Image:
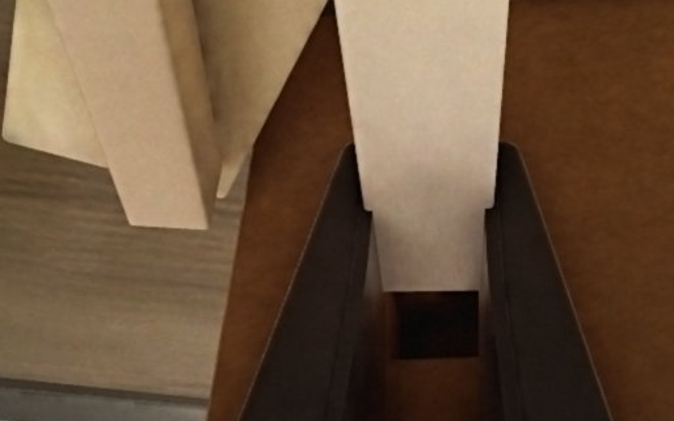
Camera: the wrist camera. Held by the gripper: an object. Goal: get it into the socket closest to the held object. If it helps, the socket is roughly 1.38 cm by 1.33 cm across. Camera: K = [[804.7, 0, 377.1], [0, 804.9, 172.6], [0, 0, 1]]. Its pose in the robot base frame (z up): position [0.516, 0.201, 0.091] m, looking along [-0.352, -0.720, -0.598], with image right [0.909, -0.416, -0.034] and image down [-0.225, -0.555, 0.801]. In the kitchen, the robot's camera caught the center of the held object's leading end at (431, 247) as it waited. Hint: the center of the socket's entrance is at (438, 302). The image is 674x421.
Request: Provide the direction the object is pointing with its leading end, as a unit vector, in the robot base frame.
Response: [-0.35, -0.94, 0.01]
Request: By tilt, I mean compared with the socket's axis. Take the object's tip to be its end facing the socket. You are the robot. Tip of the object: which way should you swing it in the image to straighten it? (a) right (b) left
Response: a
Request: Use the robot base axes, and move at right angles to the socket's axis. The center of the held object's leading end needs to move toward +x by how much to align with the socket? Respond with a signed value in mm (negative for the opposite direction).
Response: -0.8
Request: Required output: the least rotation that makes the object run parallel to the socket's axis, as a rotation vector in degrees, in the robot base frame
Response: [1, 0, 5]
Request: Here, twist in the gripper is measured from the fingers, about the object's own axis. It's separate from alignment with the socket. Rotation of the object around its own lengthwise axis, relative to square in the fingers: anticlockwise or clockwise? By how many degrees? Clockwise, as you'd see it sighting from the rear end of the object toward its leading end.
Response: 1.3 degrees anticlockwise
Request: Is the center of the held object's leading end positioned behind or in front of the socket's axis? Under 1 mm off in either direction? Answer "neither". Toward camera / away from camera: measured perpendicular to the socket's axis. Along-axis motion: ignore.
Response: in front
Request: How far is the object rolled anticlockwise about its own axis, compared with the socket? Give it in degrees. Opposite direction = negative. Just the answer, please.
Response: 0.7
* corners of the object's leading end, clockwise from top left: (379, 206), (483, 204), (488, 292), (375, 293)
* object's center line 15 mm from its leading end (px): (428, 146)
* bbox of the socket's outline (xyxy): [374, 247, 504, 360]
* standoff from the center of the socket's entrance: 14.6 mm
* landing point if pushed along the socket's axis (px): (445, 316)
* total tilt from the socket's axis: 5.2 degrees
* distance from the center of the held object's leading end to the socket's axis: 2.0 mm
